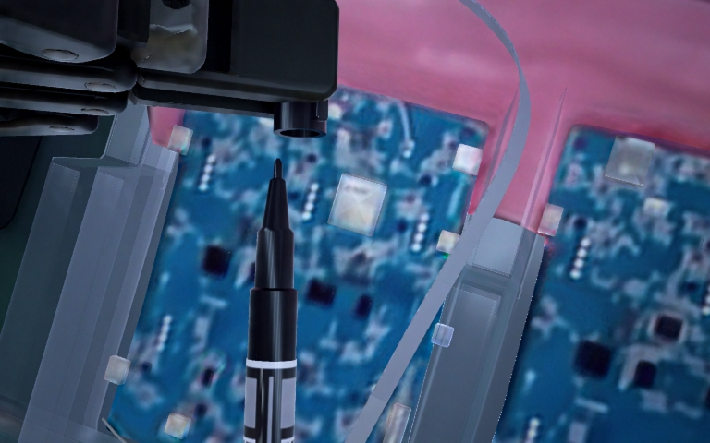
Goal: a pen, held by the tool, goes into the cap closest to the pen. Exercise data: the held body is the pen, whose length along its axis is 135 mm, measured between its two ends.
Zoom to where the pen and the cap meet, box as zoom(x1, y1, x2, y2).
zoom(190, 110, 390, 310)
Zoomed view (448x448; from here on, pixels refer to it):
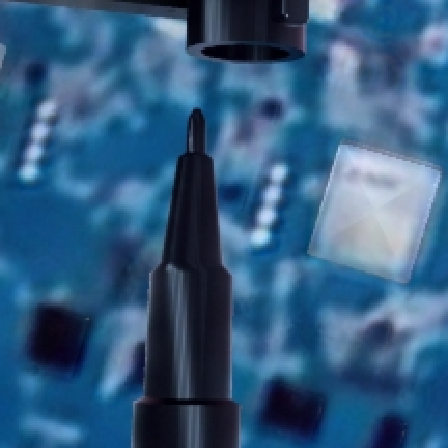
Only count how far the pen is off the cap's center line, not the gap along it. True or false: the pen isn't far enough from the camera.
True
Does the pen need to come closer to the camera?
No.
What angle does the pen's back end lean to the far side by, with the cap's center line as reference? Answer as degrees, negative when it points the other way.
0
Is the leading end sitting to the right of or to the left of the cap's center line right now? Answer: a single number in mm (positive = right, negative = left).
-4
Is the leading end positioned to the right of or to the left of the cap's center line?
Left
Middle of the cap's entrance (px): [245, 51]
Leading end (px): [197, 108]
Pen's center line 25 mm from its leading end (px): [187, 386]
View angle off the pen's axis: 81°
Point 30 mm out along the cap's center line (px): [232, 378]
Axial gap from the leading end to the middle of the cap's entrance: 6 mm
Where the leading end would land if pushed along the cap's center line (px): [199, 44]
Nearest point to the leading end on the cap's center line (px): [242, 114]
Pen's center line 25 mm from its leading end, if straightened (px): [185, 386]
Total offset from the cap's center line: 5 mm
